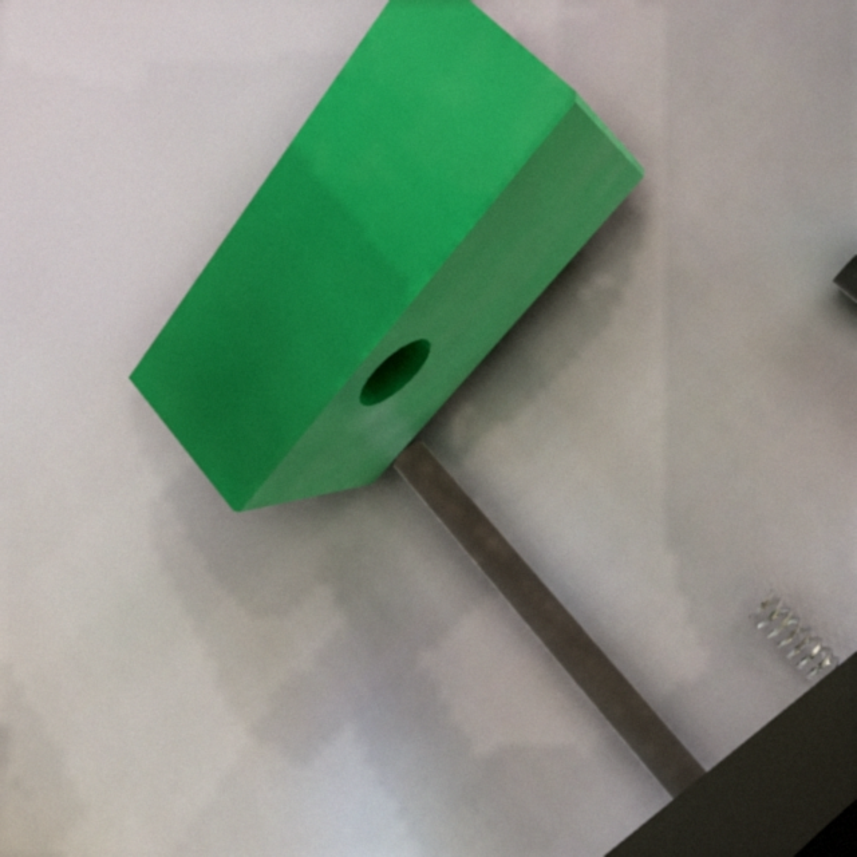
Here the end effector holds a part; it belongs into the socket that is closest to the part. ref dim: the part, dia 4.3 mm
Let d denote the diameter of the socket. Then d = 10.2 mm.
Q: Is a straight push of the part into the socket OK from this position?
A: Not yet. Swing the part's tail end 4° away from the camera, pivoting on its leading end. Shift the part 5 mm right and 7 mm toward the camera. Then slide it straight in.
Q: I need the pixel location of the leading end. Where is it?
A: [408, 454]
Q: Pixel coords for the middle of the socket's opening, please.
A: [395, 373]
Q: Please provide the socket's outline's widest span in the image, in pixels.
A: 93 px
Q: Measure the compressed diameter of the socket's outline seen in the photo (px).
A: 32 px
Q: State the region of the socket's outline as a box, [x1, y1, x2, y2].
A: [359, 339, 430, 406]
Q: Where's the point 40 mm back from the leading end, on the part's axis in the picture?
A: [653, 742]
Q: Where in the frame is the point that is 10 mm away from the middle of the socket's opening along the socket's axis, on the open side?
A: [454, 437]
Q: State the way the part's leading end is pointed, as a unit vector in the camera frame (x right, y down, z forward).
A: [-0.62, -0.71, 0.34]
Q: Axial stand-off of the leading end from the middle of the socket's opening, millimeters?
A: 6 mm
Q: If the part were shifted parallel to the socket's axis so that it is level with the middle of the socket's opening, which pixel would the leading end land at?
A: [376, 417]
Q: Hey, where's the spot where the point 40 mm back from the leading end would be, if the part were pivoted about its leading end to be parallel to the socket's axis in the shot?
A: [657, 733]
